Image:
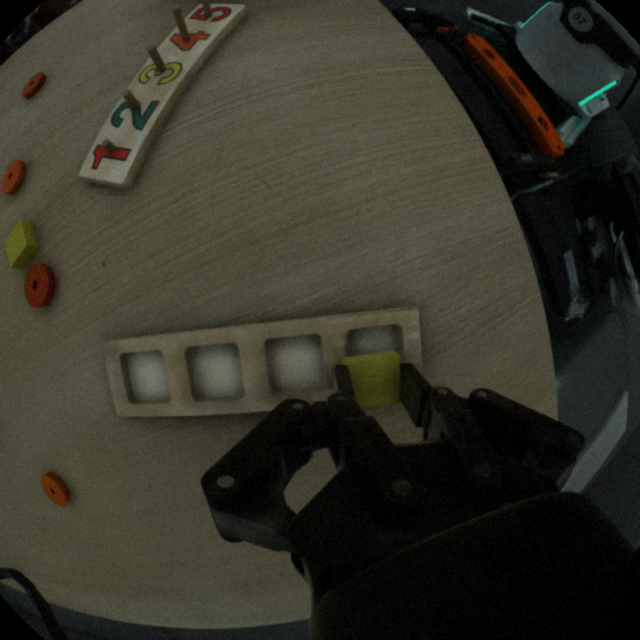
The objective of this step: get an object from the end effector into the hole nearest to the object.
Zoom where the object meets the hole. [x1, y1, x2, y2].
[280, 310, 460, 490]
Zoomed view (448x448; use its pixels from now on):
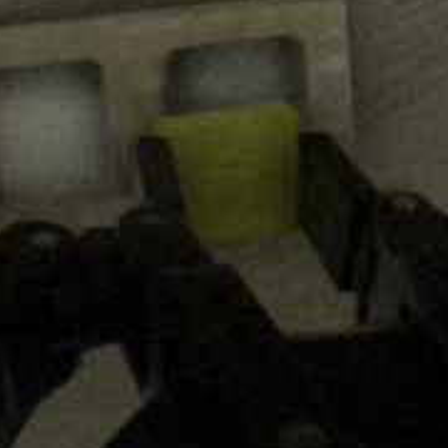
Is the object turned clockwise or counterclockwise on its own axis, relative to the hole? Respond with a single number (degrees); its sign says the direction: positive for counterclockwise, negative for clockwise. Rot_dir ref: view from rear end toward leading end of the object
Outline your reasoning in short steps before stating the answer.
Across its leading end, its midline runs from x=161, y=176 to x=288, y=158
Matched to the hole, that would run from x=161, y=176 to x=288, y=159
So it's rolled about 1° counterclockwise
Answer: 1
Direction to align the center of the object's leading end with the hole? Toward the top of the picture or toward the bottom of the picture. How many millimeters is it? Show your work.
Leading end at x=225, y=168, hole at x=242, y=112
Gap along the axis ≈ 5.5 mm
Pushed straight in, it lands at x=220, y=162
Its miss has a component of 49.2 px toward the bottom of the picture
Scale that way ≈ 3.92 px/mm
Offset = 49.2 / 3.92 = 12.6 mm
Answer: 12.6 mm up
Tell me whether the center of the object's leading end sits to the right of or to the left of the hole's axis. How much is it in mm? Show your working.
Leading end at x=225, y=168, hole at x=242, y=112
Gap along the axis ≈ 5.5 mm
Pushed straight in, it lands at x=220, y=162
Its miss has a component of 20.8 px left
Scale that way ≈ 3.87 px/mm
Offset = 20.8 / 3.87 = 5.4 mm
Answer: 5.4 mm left
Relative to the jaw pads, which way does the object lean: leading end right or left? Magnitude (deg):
0°
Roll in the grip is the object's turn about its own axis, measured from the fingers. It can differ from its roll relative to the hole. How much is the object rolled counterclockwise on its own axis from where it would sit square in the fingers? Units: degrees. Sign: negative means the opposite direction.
6
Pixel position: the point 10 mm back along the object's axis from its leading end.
x=234, y=180
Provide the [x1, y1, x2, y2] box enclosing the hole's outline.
[166, 32, 312, 192]
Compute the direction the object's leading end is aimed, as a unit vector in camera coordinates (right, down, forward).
[-0.04, -0.10, 0.99]
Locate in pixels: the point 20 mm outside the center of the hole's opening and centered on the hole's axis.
x=267, y=128
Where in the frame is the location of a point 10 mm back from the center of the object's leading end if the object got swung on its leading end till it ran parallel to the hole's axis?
x=236, y=178
